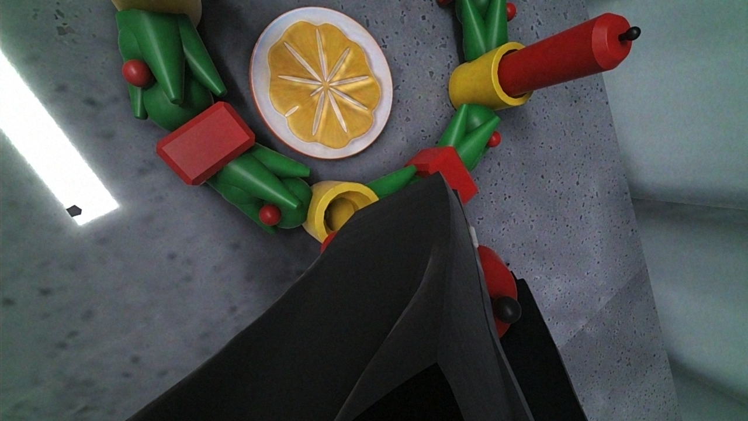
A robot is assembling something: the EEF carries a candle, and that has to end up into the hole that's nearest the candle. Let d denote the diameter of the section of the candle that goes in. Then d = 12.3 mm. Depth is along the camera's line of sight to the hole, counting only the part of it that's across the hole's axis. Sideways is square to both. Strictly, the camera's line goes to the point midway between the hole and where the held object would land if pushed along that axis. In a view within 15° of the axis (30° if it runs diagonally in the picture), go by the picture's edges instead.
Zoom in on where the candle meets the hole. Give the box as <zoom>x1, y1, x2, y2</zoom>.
<zoom>260, 140, 430, 310</zoom>
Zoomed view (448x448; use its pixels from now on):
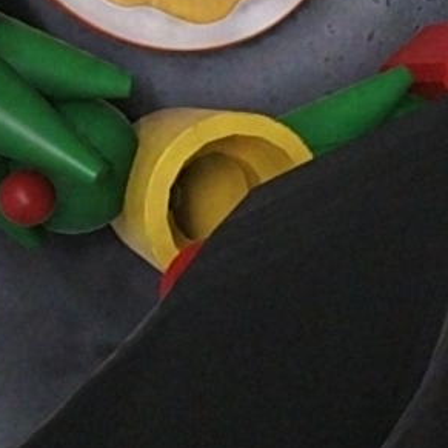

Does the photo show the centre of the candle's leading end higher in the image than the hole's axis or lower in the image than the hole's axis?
lower

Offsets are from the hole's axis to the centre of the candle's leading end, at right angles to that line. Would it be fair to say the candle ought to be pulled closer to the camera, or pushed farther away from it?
pushed

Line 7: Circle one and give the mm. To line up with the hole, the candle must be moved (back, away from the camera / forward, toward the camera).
Back, away from the camera, 1 mm

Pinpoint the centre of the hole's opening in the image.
(239, 208)

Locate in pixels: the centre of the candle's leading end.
(206, 290)

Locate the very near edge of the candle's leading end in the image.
(162, 268)

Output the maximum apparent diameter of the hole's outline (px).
148 px

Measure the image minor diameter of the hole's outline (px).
137 px

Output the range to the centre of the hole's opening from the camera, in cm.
10.8 cm

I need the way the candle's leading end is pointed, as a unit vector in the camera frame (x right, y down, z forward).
[-0.45, -0.02, 0.89]

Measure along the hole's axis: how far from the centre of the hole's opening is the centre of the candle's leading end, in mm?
5 mm

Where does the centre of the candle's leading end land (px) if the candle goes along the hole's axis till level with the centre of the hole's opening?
(193, 281)

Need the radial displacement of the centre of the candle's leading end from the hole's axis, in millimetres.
11 mm

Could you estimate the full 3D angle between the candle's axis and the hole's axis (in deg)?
6°
